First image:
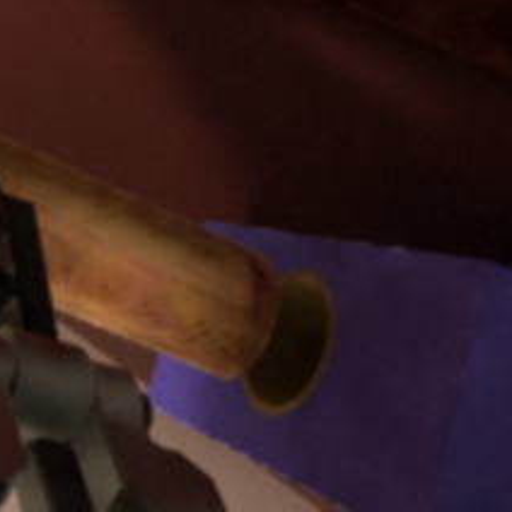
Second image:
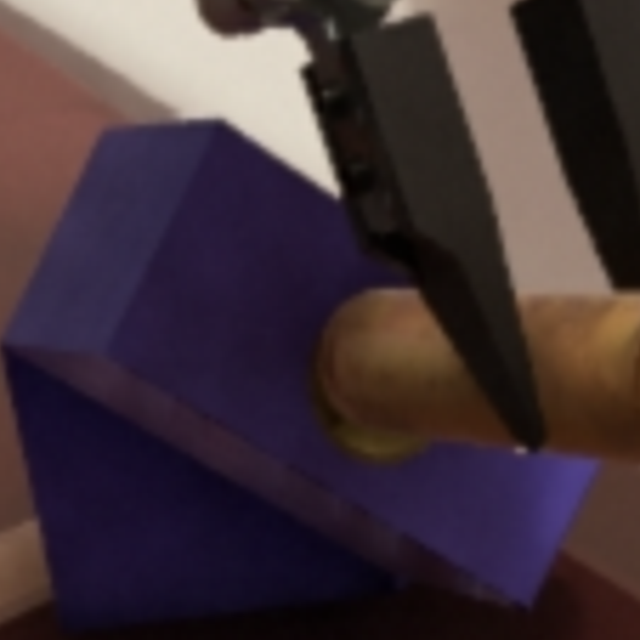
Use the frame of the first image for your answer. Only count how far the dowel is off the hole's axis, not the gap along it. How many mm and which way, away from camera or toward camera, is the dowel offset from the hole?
9.0 mm toward the camera.
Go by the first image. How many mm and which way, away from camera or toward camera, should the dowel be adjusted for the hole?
9.0 mm away from the camera.
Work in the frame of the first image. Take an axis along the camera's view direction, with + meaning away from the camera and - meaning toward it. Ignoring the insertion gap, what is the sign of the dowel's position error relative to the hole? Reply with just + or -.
-
